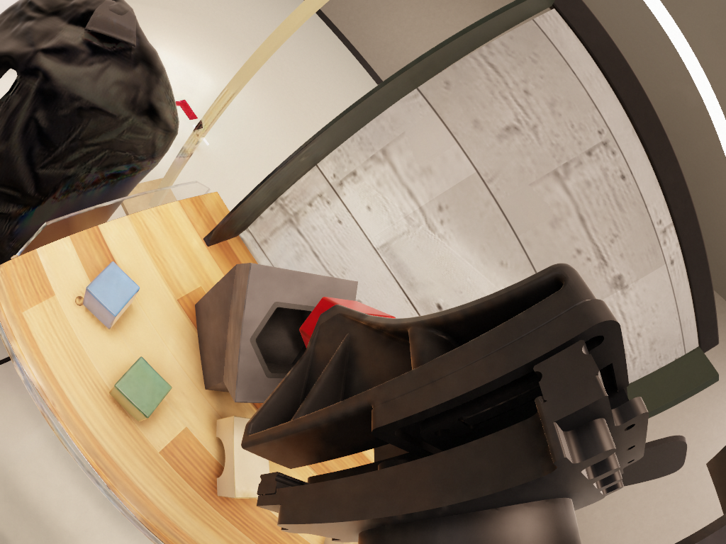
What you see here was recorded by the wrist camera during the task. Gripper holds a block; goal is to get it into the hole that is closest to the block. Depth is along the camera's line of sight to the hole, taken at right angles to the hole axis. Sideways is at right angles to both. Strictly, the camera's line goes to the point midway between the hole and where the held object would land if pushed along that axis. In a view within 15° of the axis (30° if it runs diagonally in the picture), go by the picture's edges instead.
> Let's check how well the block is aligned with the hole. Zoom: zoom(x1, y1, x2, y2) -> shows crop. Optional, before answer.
zoom(220, 230, 400, 410)
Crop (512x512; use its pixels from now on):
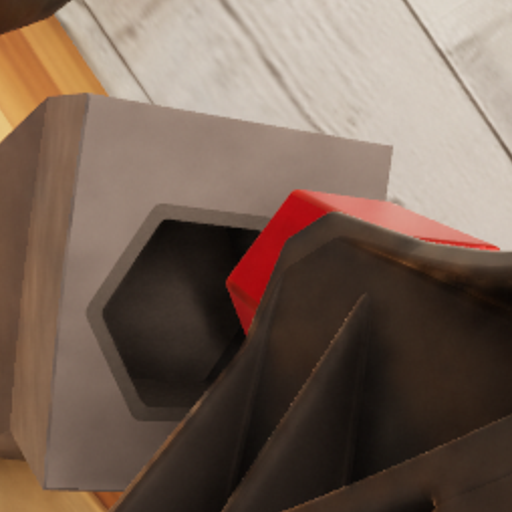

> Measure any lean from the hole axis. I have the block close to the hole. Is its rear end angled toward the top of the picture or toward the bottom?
Bottom

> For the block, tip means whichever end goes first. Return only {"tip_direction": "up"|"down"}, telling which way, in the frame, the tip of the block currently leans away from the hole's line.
{"tip_direction": "up"}

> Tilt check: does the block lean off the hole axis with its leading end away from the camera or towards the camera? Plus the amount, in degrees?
2° away

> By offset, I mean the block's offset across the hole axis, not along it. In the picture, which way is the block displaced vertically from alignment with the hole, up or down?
Up

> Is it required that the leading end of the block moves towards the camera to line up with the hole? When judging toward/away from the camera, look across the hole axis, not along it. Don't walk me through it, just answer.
yes

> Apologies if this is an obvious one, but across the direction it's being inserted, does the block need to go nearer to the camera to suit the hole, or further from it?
nearer
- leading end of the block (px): [326, 286]
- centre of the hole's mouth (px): [203, 317]
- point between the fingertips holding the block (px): [388, 285]
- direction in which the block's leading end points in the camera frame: [-0.47, -0.11, 0.87]
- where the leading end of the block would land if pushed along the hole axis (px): [272, 268]
